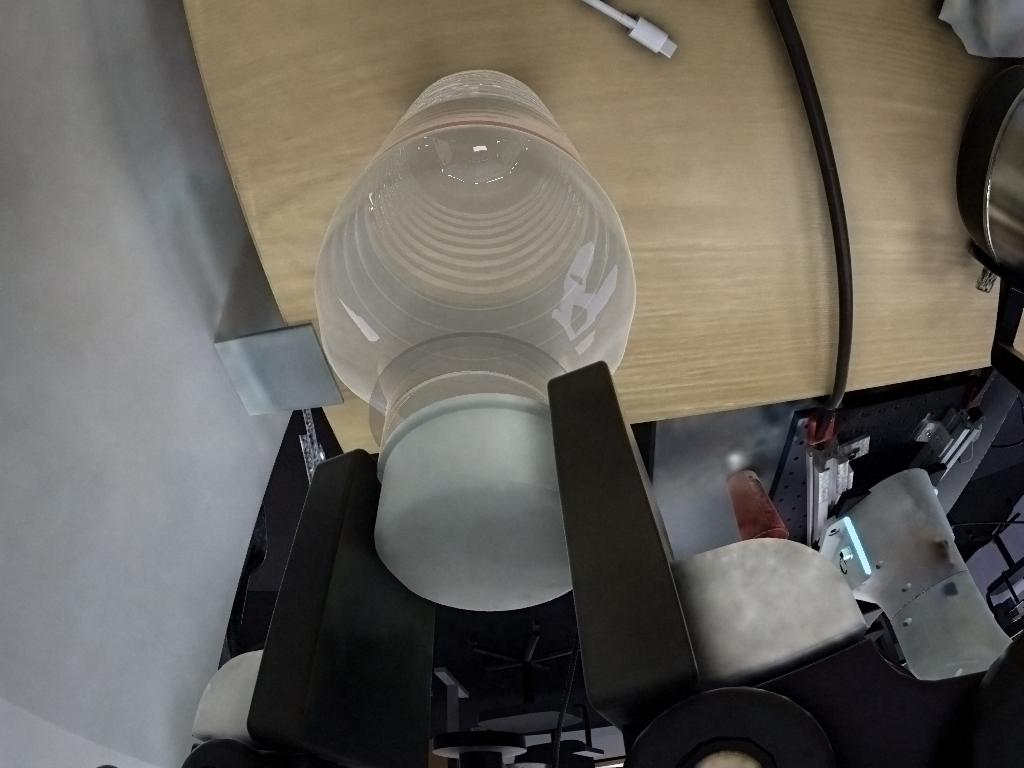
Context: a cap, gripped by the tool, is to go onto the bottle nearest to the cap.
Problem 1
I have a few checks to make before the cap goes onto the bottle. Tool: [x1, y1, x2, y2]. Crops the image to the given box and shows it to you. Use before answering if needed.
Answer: [290, 200, 720, 630]
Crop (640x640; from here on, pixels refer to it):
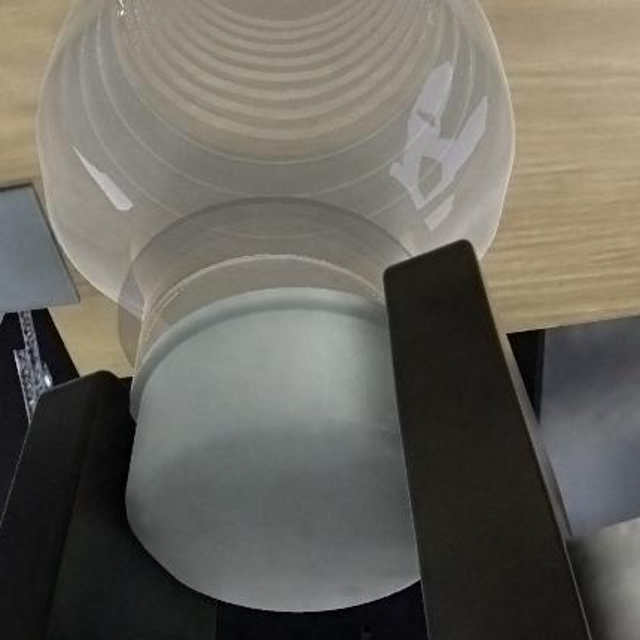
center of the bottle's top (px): (275, 360)
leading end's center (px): (297, 418)
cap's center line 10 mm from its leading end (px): (297, 511)
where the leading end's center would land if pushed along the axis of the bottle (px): (295, 361)

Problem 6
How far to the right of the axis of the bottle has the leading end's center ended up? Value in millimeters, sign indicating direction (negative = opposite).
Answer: 2

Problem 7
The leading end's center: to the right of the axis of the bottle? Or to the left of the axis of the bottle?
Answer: right

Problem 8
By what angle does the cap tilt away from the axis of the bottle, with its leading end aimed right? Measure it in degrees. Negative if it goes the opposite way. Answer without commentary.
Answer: 2

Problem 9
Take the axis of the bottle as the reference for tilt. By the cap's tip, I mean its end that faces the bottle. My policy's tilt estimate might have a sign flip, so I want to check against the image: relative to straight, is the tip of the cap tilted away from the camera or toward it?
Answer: The tip is tilted away from the camera.

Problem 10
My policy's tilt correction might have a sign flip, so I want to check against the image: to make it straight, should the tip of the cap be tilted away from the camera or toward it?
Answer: The tip should be tilted toward the camera.

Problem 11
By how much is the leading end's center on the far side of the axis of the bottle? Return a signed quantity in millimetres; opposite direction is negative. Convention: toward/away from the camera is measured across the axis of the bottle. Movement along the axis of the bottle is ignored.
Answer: 0

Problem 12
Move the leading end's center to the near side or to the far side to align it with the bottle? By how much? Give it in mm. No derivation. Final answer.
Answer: 0 mm
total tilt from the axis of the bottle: 5°
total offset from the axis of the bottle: 2 mm
